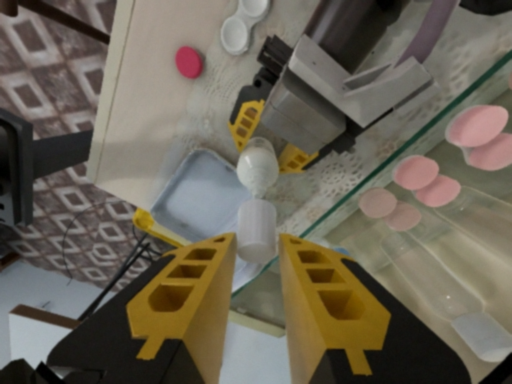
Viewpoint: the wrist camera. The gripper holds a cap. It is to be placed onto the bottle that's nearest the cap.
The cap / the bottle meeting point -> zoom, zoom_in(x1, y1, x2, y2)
zoom_in(180, 170, 280, 270)
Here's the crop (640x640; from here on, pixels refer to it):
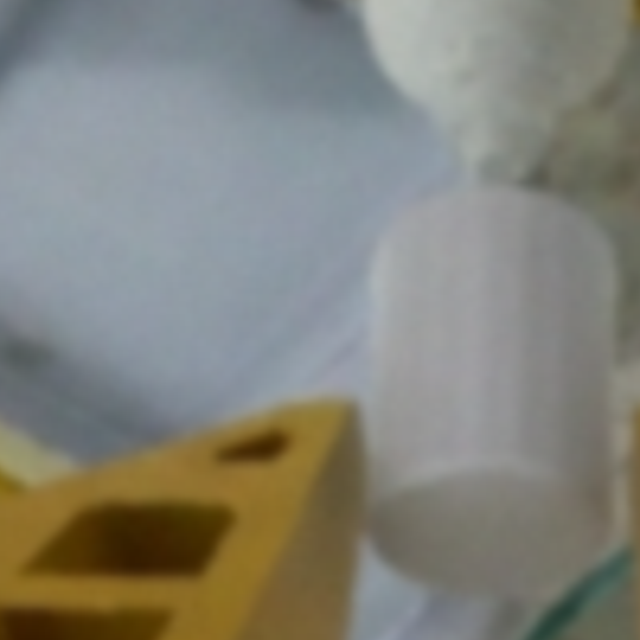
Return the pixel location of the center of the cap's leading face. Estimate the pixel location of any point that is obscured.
(494, 272)
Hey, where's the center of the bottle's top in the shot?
(495, 168)
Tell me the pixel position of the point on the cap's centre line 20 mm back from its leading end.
(490, 435)
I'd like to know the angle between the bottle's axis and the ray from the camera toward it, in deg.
31.1
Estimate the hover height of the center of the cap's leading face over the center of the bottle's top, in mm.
23.3
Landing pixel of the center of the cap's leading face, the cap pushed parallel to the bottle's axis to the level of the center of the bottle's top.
(497, 157)
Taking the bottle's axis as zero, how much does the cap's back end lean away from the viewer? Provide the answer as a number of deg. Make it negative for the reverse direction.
8.8
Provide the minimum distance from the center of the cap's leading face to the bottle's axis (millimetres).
1.7
